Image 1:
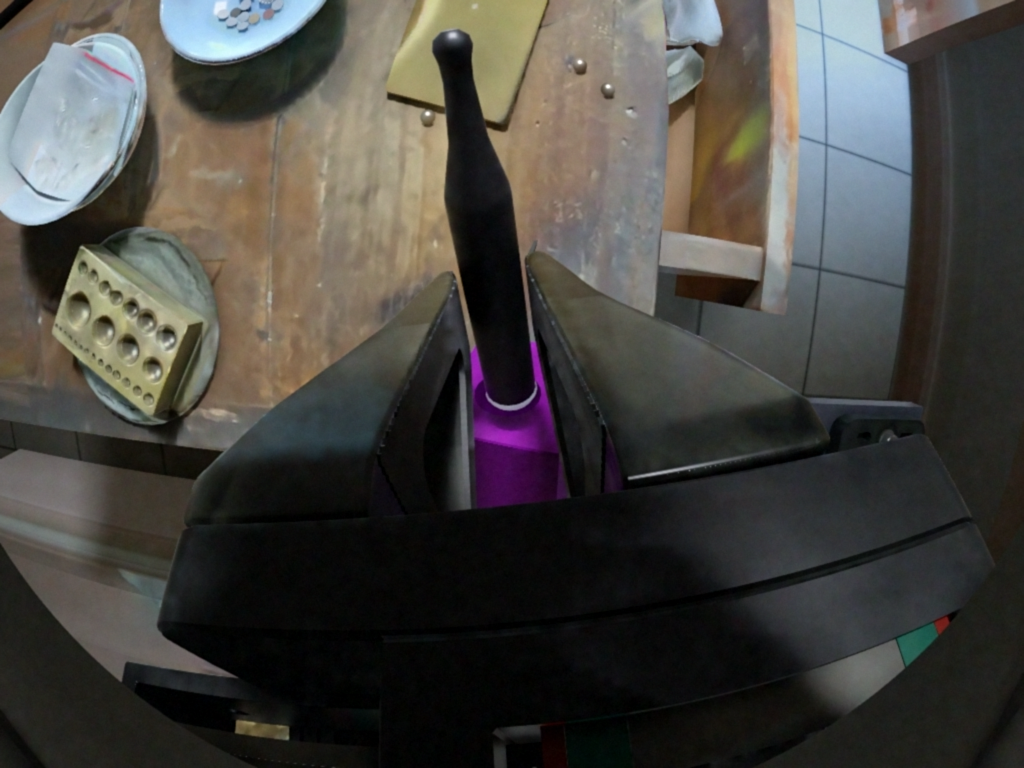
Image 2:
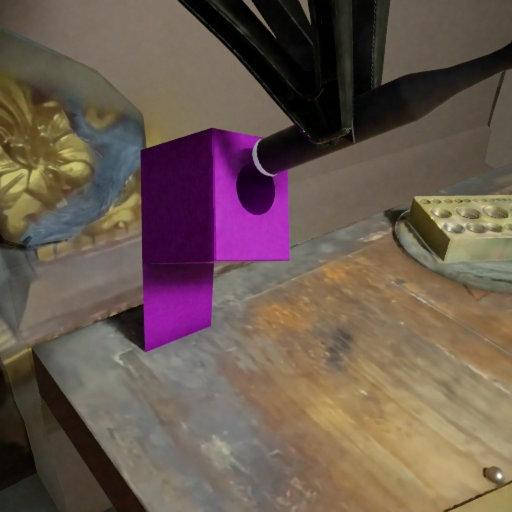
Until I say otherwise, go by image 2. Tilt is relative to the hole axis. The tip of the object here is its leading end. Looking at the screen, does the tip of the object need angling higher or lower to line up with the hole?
Higher

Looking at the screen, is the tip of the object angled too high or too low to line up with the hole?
Too low

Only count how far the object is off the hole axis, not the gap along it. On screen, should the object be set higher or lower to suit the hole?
lower

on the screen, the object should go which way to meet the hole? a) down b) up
a

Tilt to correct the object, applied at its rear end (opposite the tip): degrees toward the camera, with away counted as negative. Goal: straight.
5°

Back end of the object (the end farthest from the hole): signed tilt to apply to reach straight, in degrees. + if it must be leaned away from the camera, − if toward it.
-5°

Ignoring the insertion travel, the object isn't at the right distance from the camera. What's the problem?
It's too close to the camera.

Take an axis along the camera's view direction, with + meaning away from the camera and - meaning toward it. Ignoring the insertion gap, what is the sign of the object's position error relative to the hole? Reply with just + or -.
-
